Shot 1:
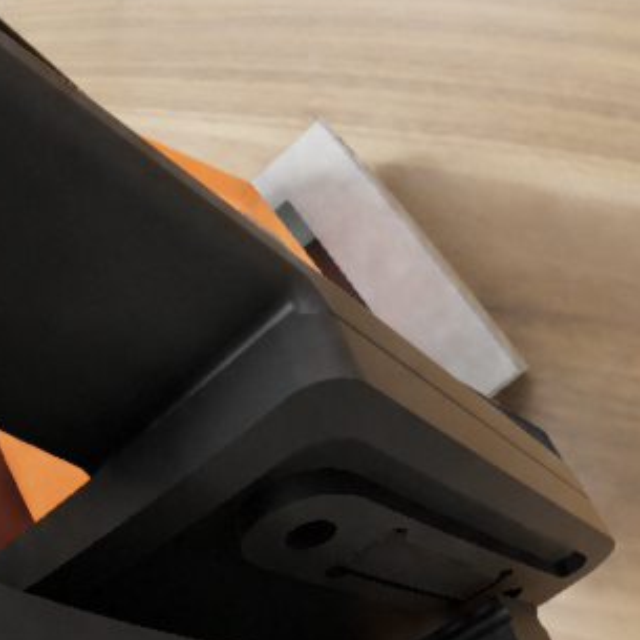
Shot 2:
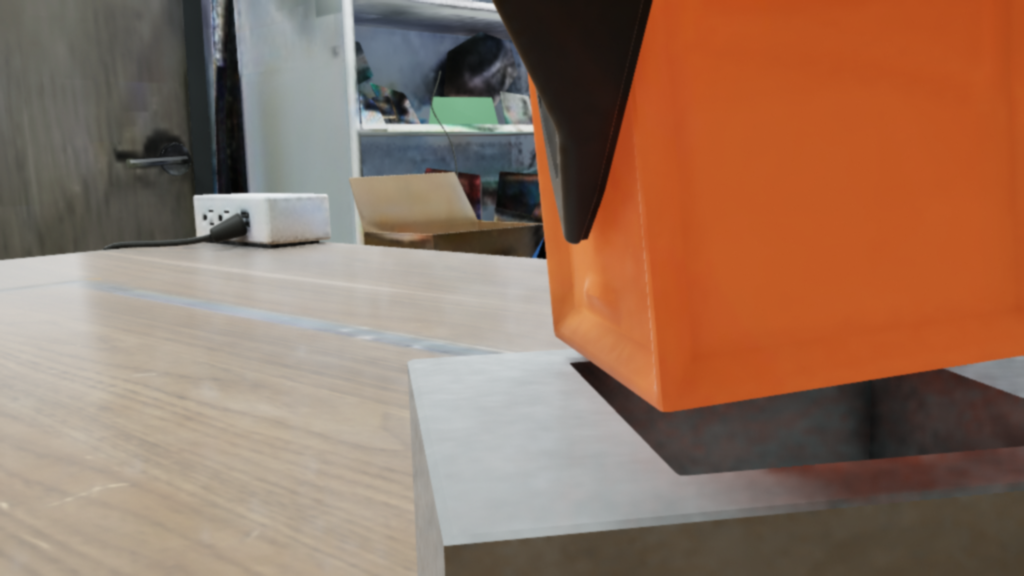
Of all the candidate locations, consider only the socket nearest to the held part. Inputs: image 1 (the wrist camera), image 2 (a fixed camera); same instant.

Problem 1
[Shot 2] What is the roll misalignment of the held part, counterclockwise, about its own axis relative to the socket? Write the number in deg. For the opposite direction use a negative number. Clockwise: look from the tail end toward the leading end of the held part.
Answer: 2

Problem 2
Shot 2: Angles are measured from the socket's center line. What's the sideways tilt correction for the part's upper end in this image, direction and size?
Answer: Right, 4°

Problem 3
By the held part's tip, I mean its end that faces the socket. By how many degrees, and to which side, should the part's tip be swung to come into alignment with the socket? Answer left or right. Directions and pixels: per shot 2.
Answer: 4 degrees, left

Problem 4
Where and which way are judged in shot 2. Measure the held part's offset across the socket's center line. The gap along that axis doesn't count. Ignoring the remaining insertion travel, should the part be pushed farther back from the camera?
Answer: No.

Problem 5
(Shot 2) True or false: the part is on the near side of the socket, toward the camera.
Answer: False

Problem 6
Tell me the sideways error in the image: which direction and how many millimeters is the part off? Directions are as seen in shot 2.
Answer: Left, 3.9 mm

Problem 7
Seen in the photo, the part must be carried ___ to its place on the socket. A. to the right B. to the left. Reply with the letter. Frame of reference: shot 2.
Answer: A
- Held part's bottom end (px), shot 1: [234, 343]
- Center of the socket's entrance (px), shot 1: [263, 360]
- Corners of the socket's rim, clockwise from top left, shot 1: [130, 335], [287, 198], [425, 385], [237, 517]
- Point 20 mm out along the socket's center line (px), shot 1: [224, 358]
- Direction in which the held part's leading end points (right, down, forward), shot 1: [0.55, 0.18, 0.82]
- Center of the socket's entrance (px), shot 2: [799, 393]
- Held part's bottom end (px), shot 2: [771, 342]
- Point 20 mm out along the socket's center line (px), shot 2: [801, 253]
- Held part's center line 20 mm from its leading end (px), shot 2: [762, 206]
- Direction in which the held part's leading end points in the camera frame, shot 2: [0.11, 0.99, 0.14]
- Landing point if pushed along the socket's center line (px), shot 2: [771, 384]
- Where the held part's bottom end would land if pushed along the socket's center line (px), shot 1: [246, 344]
